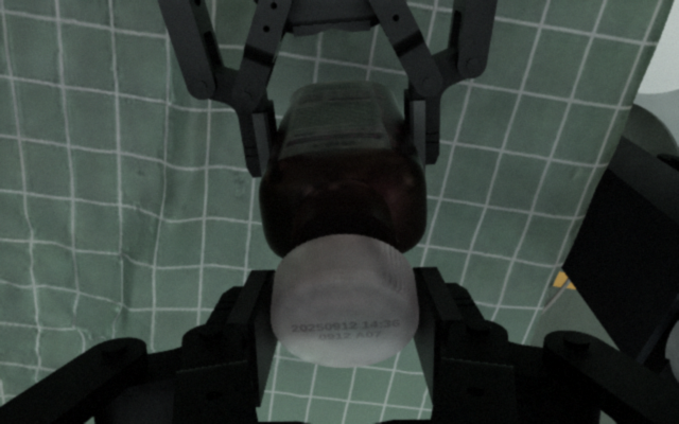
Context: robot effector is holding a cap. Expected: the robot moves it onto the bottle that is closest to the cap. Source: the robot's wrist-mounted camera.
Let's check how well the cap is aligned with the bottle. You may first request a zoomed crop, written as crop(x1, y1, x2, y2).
crop(250, 150, 460, 360)
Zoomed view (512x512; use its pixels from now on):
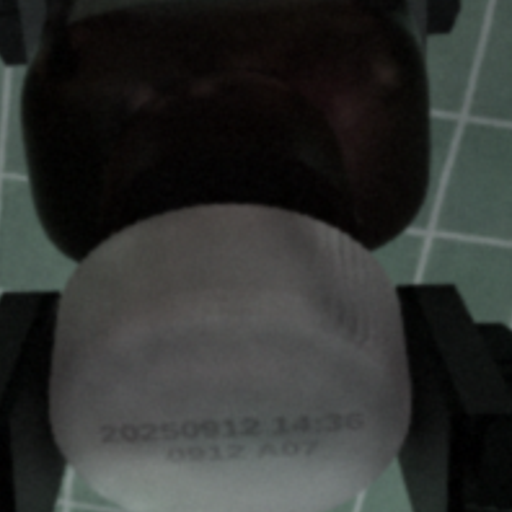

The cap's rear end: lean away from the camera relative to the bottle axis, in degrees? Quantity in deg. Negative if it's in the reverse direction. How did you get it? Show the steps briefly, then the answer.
If it were straight, the cap would be seen about 34° from end-on
It's seen about 48° from end-on
Its rear end leans 48 - 34 = 14° further from the camera, so its leading end points nearer to the camera
So: 14

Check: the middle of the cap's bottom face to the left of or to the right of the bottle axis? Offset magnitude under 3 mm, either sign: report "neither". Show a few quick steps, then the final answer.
Leading end at (228, 327), bottle at (228, 266)
Gap along the axis ≈ 9.3 mm
Pushed straight on, it lands at (228, 285)
Its miss has a component of 0.5 px to the left
Scale that way ≈ 7.86 px/mm
Offset = 0.5 / 7.86 = 0.1 mm
So: neither

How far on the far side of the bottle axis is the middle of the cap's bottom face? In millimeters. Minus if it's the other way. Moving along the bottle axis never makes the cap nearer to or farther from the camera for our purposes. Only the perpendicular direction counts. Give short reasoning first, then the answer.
Leading end at (228, 327), bottle at (228, 266)
Gap along the axis ≈ 9.3 mm
Pushed straight on, it lands at (228, 285)
Its miss has a component of 19.2 px further from the camera
Scale that way ≈ 6.69 px/mm
Offset = 19.2 / 6.69 = 2.9 mm
So: 2.9

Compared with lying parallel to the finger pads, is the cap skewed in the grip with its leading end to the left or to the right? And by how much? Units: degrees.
0°

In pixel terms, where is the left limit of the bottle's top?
(91, 268)

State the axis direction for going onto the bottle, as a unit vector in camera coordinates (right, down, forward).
[0.00, -0.44, 0.90]

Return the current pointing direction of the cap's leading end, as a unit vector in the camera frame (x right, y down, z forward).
[-0.01, -0.65, 0.76]

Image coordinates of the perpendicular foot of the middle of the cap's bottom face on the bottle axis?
(228, 307)

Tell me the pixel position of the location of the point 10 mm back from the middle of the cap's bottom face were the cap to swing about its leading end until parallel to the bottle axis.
(229, 376)
